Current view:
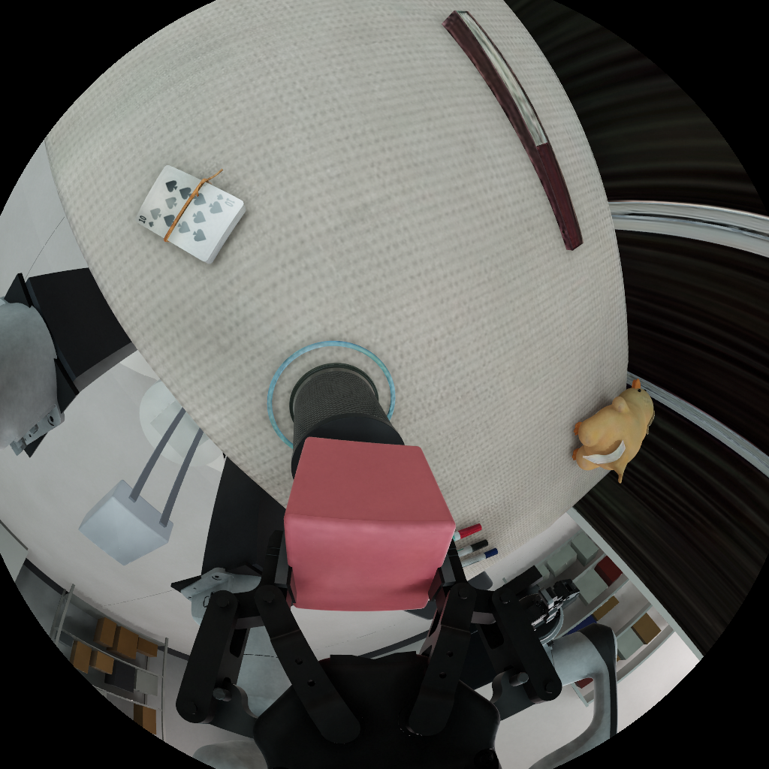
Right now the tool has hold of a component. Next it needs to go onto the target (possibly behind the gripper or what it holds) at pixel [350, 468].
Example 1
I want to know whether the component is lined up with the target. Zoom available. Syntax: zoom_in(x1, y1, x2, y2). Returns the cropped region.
zoom_in(230, 380, 520, 670)
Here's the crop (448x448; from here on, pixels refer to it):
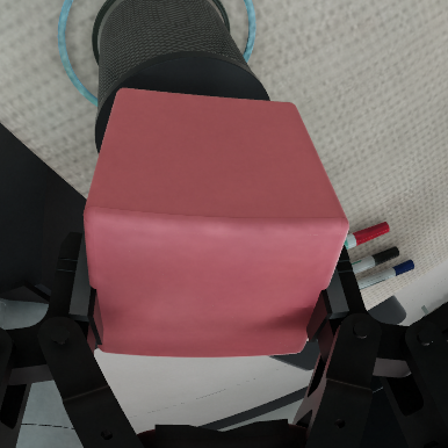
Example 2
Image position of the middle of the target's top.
(186, 136)
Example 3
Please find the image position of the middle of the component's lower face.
(202, 169)
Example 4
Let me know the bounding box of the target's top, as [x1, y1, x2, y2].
[94, 57, 273, 198]
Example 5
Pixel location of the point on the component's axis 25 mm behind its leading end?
(205, 211)
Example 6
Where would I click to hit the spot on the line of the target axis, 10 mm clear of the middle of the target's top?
(190, 150)
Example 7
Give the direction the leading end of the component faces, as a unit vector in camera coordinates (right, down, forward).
[-0.11, -0.30, 0.95]
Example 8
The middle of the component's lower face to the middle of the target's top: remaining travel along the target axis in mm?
29 mm
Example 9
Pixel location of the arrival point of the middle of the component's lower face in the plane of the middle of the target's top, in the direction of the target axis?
(189, 126)
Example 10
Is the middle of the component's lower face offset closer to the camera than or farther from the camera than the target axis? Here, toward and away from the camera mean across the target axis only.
Closer
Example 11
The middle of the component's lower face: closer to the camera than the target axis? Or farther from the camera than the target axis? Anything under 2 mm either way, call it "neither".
Closer
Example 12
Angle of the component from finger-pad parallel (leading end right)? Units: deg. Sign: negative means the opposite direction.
0
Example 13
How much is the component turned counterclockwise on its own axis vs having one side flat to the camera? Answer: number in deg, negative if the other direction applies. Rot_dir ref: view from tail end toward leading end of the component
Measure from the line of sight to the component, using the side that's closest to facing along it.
-9
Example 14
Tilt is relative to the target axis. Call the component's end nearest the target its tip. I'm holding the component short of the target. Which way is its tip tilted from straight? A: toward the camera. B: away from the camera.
B
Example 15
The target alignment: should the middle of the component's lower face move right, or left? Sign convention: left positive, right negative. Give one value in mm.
2
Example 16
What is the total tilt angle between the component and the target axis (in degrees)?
12
